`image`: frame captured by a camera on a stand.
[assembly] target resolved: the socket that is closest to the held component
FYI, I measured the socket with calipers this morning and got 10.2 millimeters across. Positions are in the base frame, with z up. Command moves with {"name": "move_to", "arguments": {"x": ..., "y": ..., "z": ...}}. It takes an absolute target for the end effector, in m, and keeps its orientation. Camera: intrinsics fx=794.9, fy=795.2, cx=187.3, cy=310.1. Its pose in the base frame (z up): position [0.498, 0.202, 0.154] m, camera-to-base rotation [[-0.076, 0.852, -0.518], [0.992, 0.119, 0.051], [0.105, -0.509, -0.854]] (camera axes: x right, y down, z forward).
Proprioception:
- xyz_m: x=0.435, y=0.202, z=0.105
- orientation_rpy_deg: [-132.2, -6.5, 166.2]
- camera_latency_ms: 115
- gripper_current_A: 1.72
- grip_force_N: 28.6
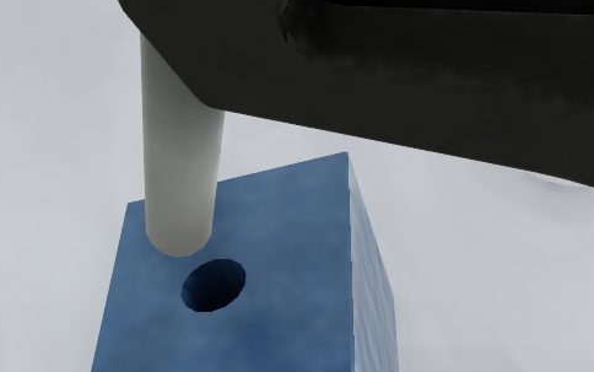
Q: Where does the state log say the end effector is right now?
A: x=0.435, y=0.202, z=0.105
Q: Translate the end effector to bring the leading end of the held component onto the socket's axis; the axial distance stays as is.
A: {"name": "move_to", "arguments": {"x": 0.437, "y": 0.203, "z": 0.106}}
